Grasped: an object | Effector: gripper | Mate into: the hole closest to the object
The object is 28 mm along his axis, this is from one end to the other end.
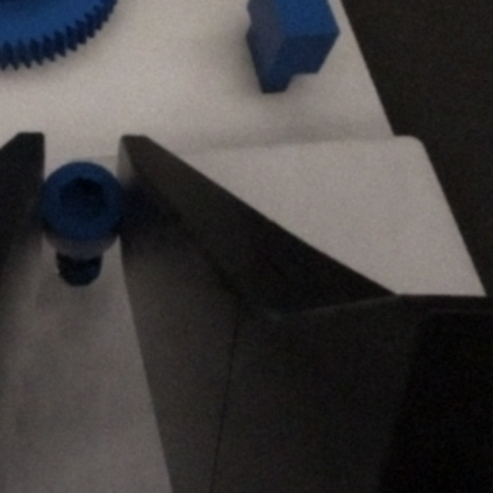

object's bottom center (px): (79, 263)
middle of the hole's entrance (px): (77, 262)
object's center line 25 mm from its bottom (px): (81, 207)
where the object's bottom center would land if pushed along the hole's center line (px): (78, 277)
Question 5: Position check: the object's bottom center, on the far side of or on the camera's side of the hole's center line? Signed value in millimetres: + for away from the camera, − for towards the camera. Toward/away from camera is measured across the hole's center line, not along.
-3
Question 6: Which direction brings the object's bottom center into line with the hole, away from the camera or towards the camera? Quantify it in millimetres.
away, 3 mm
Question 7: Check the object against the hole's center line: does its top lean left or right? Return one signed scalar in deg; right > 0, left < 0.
0
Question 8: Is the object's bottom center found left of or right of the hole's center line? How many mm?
0 mm
